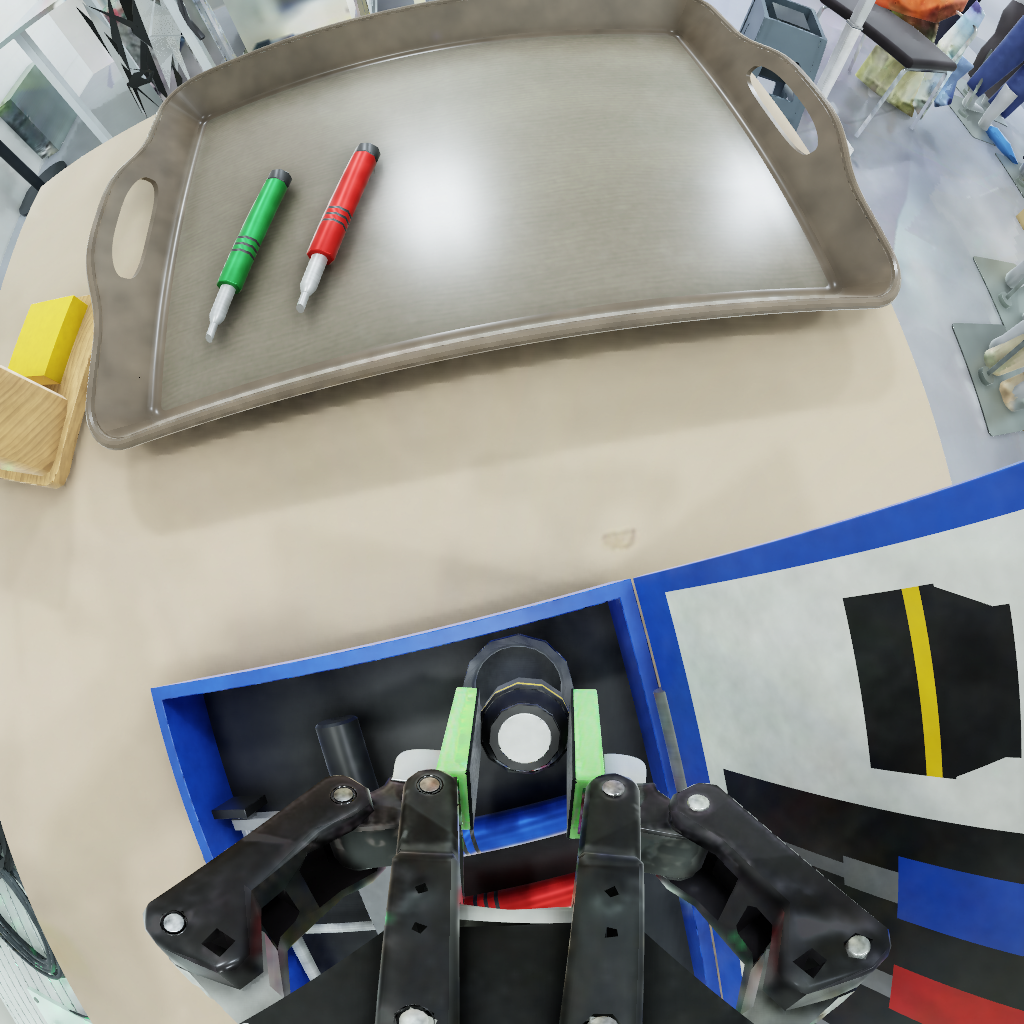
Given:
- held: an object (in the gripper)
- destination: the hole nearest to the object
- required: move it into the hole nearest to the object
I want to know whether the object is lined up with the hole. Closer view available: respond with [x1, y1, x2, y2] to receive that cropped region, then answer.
[380, 530, 630, 780]
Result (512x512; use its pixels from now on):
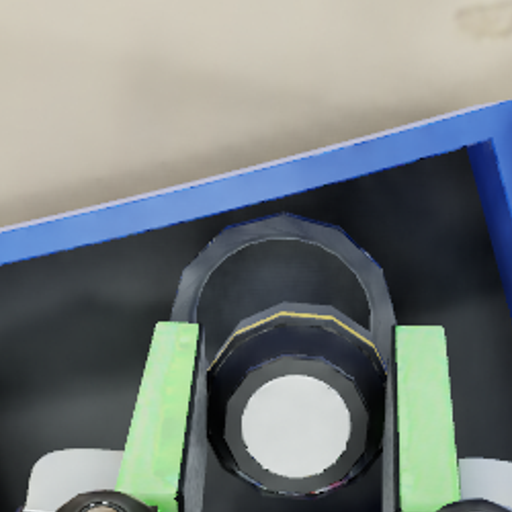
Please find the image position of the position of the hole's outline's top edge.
(282, 236)
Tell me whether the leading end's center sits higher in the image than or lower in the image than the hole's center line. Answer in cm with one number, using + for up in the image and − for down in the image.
-0.8
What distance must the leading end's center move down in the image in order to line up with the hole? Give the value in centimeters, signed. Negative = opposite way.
-0.8
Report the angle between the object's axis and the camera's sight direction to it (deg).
13°
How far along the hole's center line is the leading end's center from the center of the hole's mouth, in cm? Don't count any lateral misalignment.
Hard to tell when looking along the axis: about 0.7 to 2.6 cm. A look from the side would settle it.
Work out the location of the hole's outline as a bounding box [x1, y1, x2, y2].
[191, 237, 373, 413]
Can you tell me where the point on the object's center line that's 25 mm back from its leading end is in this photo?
(295, 428)
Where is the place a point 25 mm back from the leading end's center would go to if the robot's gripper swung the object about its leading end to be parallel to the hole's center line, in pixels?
(298, 429)
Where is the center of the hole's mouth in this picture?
(282, 327)
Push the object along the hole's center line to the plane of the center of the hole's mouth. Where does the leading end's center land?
(300, 370)
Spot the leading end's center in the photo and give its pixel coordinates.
(299, 387)
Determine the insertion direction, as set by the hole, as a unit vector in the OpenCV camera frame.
[0.03, 0.16, 0.99]
